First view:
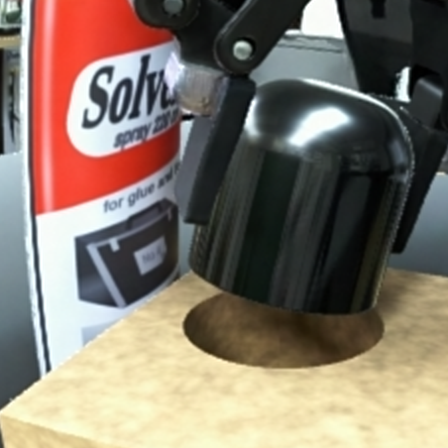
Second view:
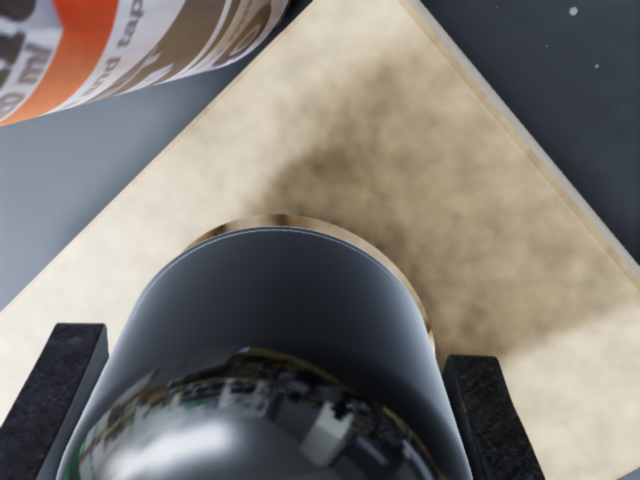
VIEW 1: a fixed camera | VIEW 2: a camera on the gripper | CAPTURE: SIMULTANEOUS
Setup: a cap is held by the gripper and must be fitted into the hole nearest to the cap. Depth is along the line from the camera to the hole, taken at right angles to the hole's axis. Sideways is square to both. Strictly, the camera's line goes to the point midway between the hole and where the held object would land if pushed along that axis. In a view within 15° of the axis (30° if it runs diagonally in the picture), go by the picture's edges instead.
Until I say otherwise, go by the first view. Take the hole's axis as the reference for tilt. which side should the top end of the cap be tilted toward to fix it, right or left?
left

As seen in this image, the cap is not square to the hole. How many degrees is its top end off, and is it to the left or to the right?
11 degrees, to the right

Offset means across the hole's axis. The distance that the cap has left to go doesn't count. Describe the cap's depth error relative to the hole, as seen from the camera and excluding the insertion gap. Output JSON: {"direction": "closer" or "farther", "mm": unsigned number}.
{"direction": "farther", "mm": 3}

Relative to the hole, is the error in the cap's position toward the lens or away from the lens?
Away from the lens

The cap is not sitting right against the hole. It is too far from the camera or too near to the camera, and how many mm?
Too far from the camera, by 3 mm.

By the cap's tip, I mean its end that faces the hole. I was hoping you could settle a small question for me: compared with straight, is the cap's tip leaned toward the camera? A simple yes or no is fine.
Yes

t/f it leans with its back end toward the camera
false

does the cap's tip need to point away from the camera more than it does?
yes

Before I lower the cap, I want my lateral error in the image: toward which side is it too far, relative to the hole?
The left.
